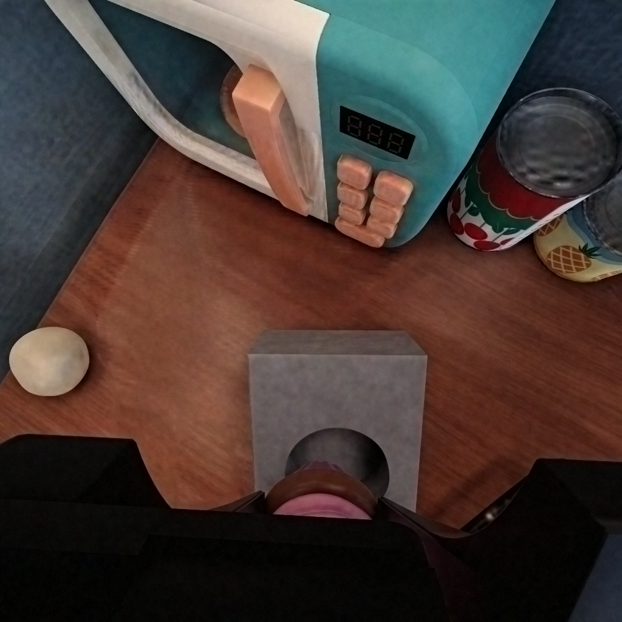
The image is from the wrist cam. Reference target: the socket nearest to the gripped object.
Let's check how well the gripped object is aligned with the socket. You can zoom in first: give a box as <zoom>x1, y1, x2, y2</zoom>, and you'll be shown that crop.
<zoom>200, 360, 450, 610</zoom>
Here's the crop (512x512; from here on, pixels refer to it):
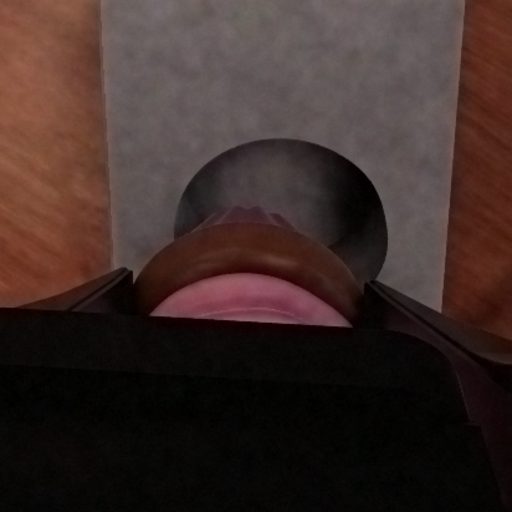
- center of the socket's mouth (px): [280, 235]
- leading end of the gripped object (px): [246, 251]
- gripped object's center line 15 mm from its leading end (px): [246, 302]
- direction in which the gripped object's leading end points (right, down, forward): [0.03, -0.23, 0.97]
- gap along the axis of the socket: 5.8 mm
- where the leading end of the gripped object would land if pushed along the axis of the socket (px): [247, 234]
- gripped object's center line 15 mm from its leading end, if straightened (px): [246, 302]
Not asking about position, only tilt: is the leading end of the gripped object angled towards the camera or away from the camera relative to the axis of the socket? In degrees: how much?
towards, 1 deg
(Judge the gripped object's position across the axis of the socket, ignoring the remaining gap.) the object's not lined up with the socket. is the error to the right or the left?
to the left
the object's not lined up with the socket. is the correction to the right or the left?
to the right
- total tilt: 1 deg
